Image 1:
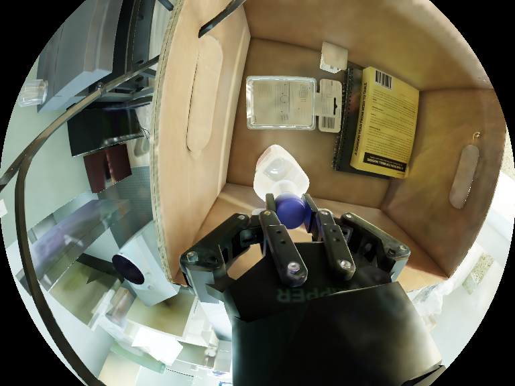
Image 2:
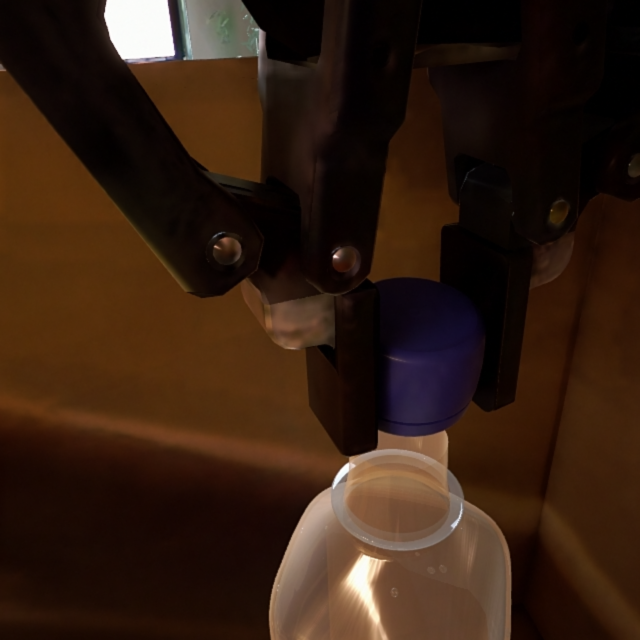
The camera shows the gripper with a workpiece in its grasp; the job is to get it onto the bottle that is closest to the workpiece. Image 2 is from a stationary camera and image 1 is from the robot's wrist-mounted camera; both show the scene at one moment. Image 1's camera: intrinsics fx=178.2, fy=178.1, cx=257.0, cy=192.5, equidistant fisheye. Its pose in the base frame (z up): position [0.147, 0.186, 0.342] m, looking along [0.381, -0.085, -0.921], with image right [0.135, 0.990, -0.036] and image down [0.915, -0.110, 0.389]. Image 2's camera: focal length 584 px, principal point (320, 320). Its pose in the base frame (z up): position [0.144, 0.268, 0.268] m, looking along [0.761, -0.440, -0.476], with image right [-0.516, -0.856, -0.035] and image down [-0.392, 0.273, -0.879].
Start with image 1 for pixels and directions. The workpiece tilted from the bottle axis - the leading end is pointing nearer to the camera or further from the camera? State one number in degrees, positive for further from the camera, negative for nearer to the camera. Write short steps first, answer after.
Leading end at (287, 207)
20 mm back along its center line: (290, 214)
If it were straight, that would be at (289, 217)
The difference has a component of 3.0 px nearer to the camera
At about 1.0 px/mm, that's 3.0 / 1.0 = 3.0 mm
Its tail end leans asin(3.0 / 20) = 9° that way, so its leading end points further from the camera
Final answer: 9

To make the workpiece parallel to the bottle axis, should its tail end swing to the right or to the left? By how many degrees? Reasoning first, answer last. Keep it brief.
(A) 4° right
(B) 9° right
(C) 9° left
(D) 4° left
Leading end at (287, 207)
20 mm back along its center line: (290, 214)
If it were straight, that would be at (289, 217)
The difference has a component of 1.6 px to the right
At about 1.17 px/mm, that's 1.6 / 1.17 = 1.4 mm
Its tail end leans asin(1.4 / 20) = 4° that way, so its leading end points to the left
Final answer: D

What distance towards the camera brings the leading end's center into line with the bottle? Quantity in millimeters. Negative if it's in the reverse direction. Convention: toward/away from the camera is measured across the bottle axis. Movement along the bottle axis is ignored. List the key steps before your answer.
Image 1: leading end at (287, 207), bottle at (285, 201)
Image 2: leading end at (403, 389), bottle at (398, 436)
Let g be the gap along the axis, d the offset away from image 1's camera, and s the offset to the right in image 1
s ≈ -0.3 mm
In image 1 it looks 5.5 mm out along the axis: 0.44 g + 0.9 d = 5.5
In image 2 it looks 10.5 mm out along the axis: 0.77 g + 0.43 d - 0.47 s = 10.5
Solving: g = 13.8 mm, d = -0.6 mm
Final answer: -0.6
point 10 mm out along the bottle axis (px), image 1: (287, 205)
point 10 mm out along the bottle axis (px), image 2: (400, 402)
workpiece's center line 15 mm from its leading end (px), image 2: (410, 337)
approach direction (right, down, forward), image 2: [0.04, 0.88, 0.48]
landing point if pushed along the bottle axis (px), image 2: (401, 437)
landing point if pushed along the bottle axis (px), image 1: (285, 200)
